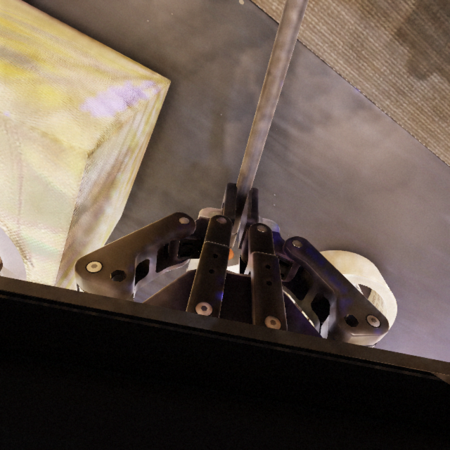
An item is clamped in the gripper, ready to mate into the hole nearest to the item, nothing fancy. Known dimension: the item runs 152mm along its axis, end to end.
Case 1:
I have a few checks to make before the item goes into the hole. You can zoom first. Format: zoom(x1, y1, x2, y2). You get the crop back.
zoom(170, 210, 270, 310)
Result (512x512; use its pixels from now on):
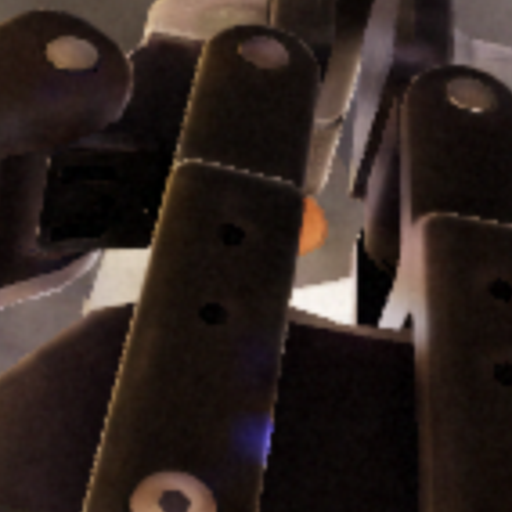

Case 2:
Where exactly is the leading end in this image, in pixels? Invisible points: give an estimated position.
(291,178)

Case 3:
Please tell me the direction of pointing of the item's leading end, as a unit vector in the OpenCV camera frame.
[-0.20, 0.74, 0.64]

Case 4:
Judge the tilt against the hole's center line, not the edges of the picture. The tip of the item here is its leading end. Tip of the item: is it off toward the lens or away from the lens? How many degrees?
Toward the lens, 2.8°

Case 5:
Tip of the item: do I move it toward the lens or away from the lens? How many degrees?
Away from the lens, 2.8°

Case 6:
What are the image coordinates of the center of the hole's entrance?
(277,215)

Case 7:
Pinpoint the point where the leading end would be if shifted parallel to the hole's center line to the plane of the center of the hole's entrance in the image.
(285,191)

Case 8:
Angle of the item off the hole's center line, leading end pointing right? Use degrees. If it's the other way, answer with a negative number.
6.1

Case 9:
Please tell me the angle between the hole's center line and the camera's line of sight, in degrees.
42.2°

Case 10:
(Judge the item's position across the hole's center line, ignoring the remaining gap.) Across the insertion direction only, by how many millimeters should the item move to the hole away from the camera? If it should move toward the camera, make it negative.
-4.8 mm

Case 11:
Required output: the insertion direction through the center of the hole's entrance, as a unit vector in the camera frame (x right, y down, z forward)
[-0.28, 0.67, 0.68]
